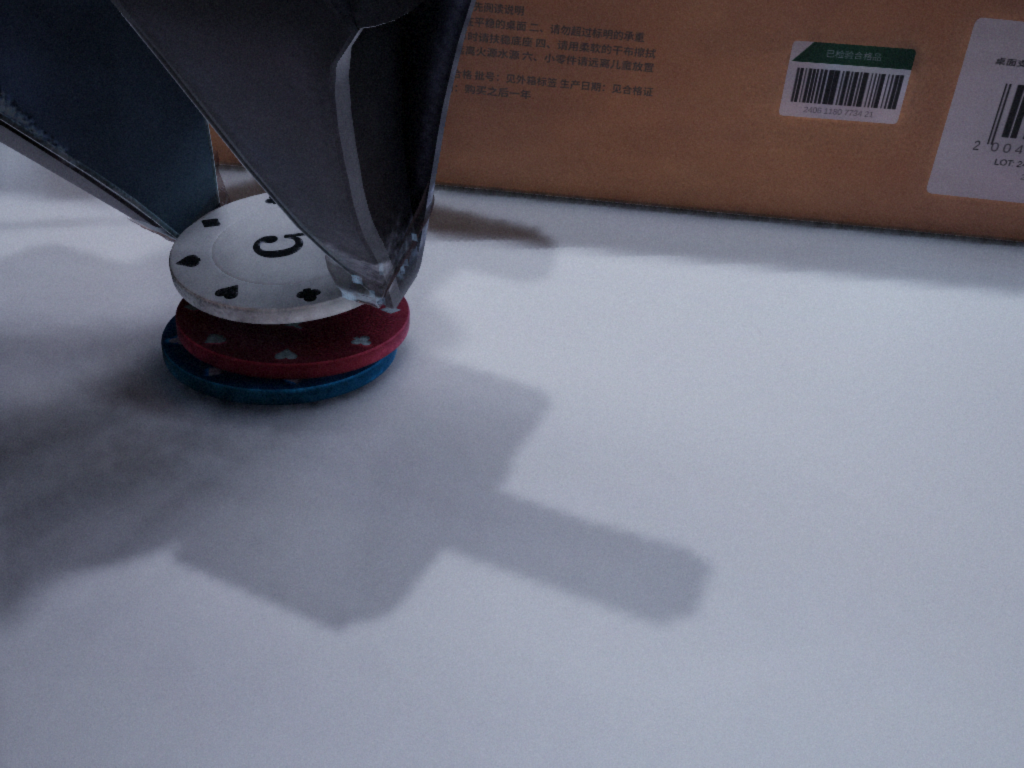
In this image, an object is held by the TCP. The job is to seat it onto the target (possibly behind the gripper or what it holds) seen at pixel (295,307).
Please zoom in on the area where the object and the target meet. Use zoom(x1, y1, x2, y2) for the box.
zoom(50, 100, 490, 540)
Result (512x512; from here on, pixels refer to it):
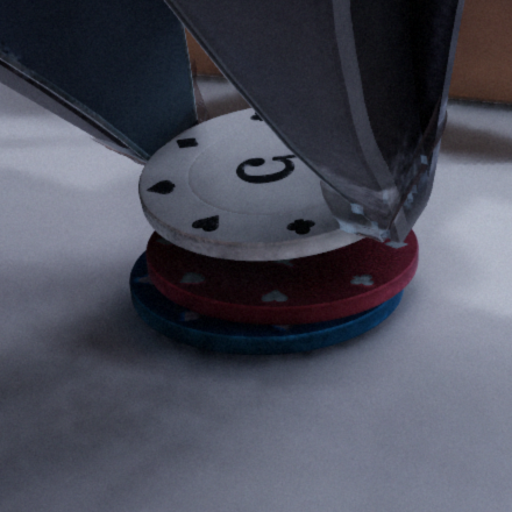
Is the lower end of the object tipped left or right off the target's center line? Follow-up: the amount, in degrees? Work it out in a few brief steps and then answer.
Lower end at (283, 184)
10 mm back along its center line: (272, 121)
If it were straight, that would be at (280, 117)
The difference has a component of 7.7 px left
At about 7.45 px/mm, that's 7.7 / 7.45 = 1.0 mm
Its top leans asin(1.0 / 10) = 6° that way, so its lower end points right
So: right, 6°
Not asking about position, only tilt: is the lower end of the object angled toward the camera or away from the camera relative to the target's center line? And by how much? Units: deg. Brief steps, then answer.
Lower end at (283, 184)
10 mm back along its center line: (272, 121)
If it were straight, that would be at (280, 117)
The difference has a component of 3.0 px toward the camera
At about 2.58 px/mm, that's 3.0 / 2.58 = 1.2 mm
Its top leans asin(1.2 / 10) = 7° that way, so its lower end points away from the camera
So: away, 7°
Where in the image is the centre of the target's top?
(285, 241)
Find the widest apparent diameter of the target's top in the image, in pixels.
272 px
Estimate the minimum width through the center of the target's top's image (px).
119 px
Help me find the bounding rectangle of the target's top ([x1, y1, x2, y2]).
[146, 187, 418, 306]
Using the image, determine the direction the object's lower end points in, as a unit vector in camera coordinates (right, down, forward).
[0.00, 0.78, 0.62]
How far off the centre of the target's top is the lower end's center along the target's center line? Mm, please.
8.9 mm
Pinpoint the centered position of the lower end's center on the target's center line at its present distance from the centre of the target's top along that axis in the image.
(282, 185)
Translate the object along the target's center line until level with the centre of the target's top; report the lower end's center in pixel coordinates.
(286, 240)
